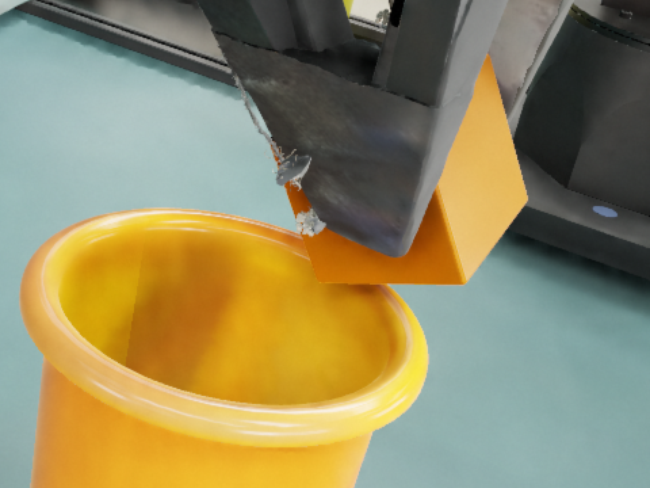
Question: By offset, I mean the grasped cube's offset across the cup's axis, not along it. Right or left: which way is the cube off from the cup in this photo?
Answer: It's off to the right.
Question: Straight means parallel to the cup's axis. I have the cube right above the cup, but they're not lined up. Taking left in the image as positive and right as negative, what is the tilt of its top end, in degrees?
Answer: 30°
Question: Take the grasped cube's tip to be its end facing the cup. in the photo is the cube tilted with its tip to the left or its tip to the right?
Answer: right
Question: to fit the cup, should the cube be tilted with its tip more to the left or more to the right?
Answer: left
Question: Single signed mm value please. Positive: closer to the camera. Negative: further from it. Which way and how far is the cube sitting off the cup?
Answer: -18
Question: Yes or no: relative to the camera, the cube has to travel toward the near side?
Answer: Yes
